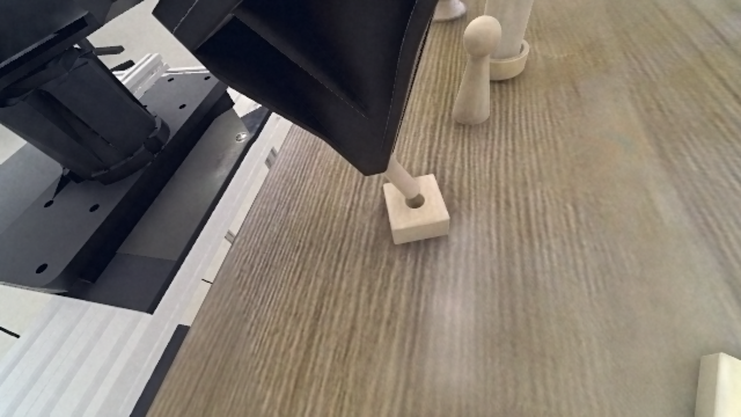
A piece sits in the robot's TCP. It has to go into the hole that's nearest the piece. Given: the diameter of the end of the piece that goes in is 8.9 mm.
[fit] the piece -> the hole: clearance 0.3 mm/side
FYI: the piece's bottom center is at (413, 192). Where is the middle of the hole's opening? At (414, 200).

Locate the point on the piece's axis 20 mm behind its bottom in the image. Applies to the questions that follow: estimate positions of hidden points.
(389, 166)

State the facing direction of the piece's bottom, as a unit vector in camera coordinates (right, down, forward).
[0.64, 0.58, 0.51]

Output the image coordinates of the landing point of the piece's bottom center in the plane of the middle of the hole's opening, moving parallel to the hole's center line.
(413, 199)

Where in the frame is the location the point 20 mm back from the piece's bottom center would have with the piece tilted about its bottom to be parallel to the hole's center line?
(411, 164)

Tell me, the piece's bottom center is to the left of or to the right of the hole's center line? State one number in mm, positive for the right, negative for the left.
-0.4

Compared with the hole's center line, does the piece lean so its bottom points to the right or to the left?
right

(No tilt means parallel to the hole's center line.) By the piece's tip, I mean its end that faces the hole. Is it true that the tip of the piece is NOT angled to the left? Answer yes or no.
yes

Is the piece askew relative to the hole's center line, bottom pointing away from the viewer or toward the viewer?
toward

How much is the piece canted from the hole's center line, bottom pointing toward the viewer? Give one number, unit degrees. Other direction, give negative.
11

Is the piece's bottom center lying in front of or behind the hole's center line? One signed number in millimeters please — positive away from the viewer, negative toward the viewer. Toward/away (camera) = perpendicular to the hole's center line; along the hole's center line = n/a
0.2
